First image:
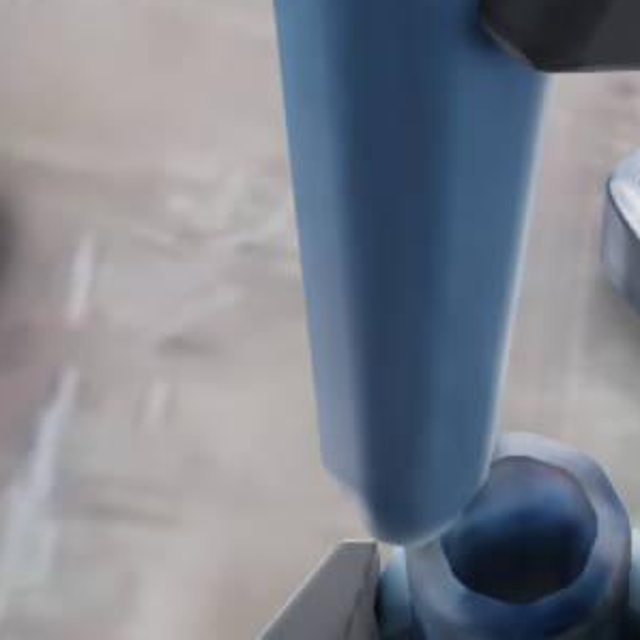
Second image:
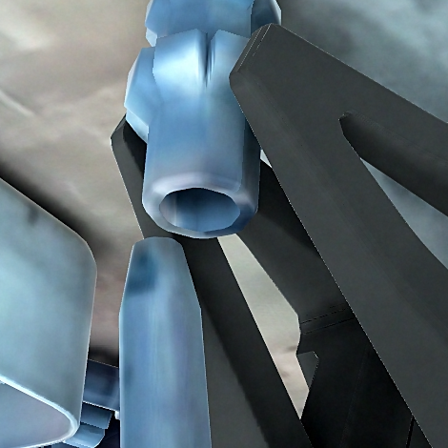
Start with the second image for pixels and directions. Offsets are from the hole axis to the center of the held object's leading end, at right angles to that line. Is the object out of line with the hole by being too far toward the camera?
No
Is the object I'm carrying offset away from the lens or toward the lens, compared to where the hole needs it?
It's offset away from the lens.
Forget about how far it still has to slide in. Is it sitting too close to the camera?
No
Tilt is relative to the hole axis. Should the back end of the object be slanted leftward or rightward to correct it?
It should be slanted leftward.
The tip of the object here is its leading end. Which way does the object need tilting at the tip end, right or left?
Right
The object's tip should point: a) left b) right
b
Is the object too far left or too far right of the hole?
left
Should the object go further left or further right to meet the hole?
right
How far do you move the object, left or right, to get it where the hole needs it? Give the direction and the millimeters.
5.2 mm right
